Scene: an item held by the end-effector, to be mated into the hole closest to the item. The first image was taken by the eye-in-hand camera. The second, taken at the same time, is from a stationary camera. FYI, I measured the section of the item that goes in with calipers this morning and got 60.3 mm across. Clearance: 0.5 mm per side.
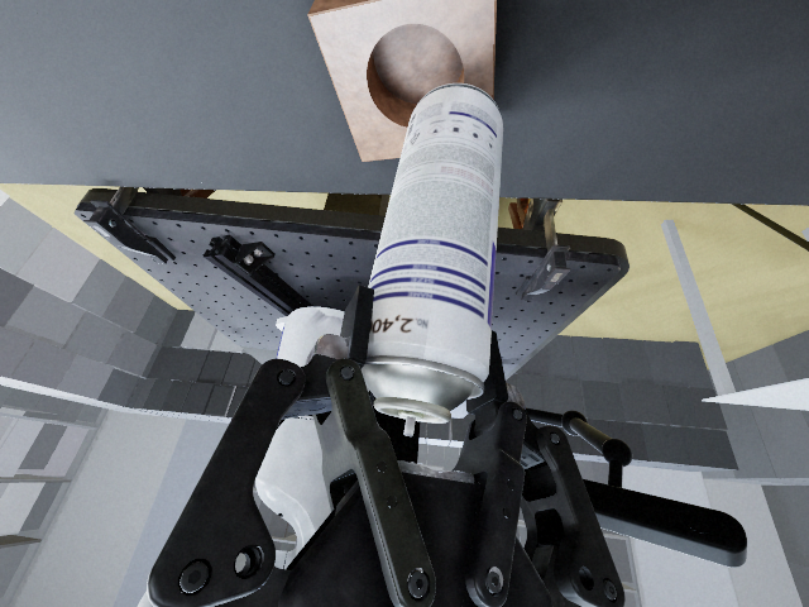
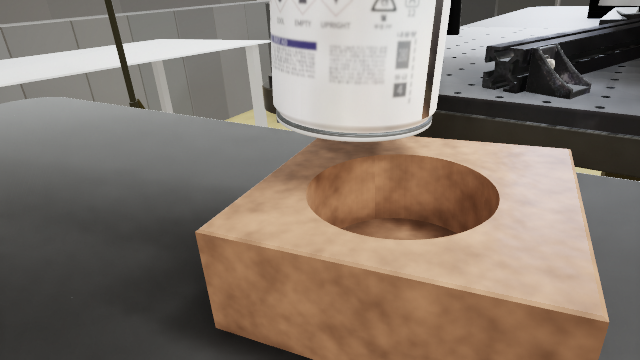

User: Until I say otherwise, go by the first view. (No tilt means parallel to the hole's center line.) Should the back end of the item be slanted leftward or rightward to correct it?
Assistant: It should be slanted rightward.
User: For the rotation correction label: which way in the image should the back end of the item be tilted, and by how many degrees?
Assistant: Right, 4°
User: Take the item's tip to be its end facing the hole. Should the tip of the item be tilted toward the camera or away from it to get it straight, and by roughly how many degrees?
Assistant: Away from the camera, 2°
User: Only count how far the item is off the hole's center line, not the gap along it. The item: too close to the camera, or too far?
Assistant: Too far
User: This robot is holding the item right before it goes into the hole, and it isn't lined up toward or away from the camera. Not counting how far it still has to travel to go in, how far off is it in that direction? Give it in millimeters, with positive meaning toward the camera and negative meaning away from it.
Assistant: -17.7 mm
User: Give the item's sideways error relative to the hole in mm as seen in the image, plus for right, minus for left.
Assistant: +28.8 mm
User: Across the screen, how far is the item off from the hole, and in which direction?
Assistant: 28.8 mm to the right
